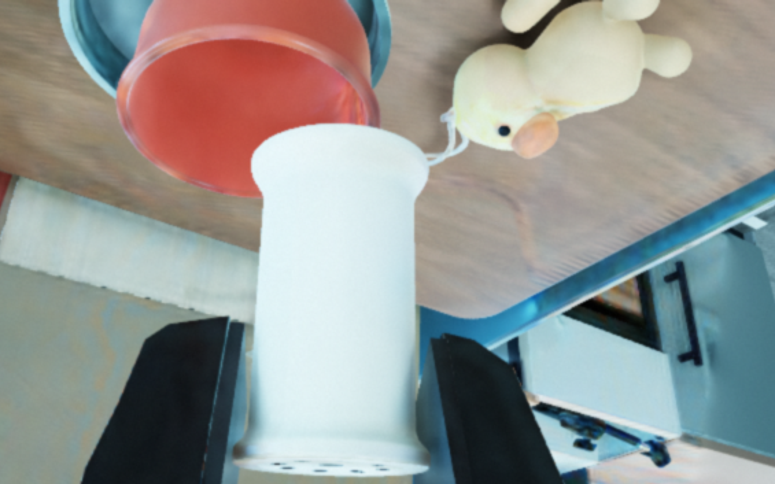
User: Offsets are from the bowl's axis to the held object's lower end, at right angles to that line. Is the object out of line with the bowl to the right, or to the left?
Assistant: right
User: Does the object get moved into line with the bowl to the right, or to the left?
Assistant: left
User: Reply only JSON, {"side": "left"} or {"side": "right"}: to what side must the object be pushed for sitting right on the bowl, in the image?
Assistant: {"side": "left"}
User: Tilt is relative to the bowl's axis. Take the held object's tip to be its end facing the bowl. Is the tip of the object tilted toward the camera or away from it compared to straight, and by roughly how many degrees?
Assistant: Toward the camera, 9°
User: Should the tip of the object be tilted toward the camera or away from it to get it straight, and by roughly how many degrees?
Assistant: Away from the camera, 9°
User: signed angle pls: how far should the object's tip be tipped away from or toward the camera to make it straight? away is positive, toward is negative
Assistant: +9°
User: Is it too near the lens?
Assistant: Yes
